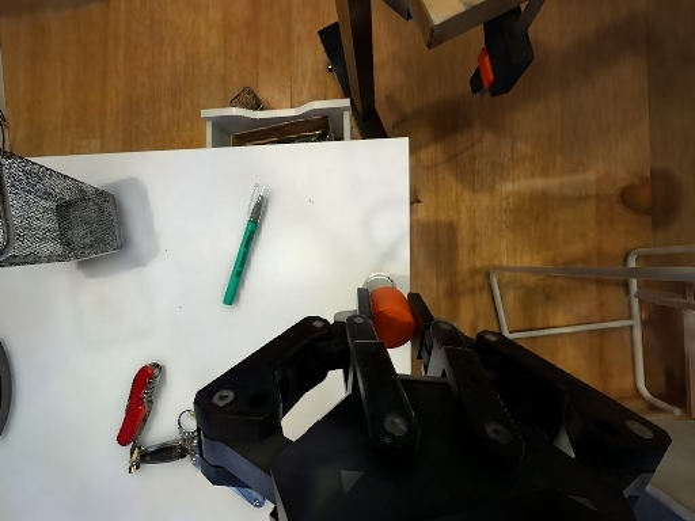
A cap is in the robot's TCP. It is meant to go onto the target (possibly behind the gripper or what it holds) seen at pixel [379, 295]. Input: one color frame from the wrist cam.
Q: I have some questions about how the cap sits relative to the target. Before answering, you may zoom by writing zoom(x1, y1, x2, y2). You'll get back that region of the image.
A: zoom(330, 250, 470, 390)
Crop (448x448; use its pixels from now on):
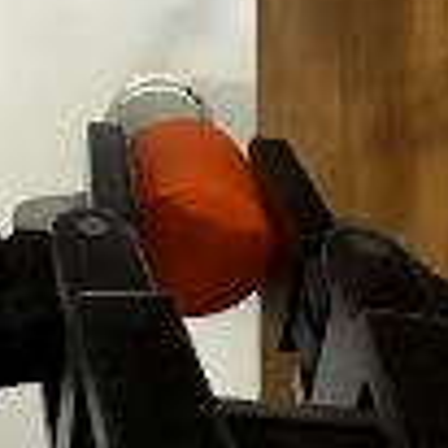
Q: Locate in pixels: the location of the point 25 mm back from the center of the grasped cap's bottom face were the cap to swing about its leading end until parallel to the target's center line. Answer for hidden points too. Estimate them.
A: (183,203)
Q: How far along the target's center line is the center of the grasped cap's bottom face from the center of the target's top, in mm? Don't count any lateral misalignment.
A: Hard to tell when looking along the axis: about 0 to 14 mm. A look from the side would help.
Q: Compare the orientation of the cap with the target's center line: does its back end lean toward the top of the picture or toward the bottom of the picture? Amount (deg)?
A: Down, 20°
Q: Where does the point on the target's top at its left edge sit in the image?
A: (102,146)
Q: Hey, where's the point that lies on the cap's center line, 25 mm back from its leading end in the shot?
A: (194,253)
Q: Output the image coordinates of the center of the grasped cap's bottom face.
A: (178,181)
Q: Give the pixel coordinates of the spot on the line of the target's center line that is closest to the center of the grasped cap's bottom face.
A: (160,153)
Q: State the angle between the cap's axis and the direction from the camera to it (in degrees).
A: 30°
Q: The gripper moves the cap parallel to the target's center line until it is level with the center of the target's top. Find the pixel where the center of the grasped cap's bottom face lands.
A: (176,173)
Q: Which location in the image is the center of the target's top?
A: (159,146)
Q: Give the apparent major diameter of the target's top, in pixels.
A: 115 px
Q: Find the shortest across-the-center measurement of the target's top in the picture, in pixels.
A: 111 px
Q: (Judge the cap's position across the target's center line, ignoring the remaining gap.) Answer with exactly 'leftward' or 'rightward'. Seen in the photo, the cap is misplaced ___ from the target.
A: rightward
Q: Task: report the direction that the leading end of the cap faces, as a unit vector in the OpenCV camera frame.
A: [0.02, -0.33, 0.94]
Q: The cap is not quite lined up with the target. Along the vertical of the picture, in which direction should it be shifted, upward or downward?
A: Upward
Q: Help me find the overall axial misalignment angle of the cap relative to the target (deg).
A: 21°
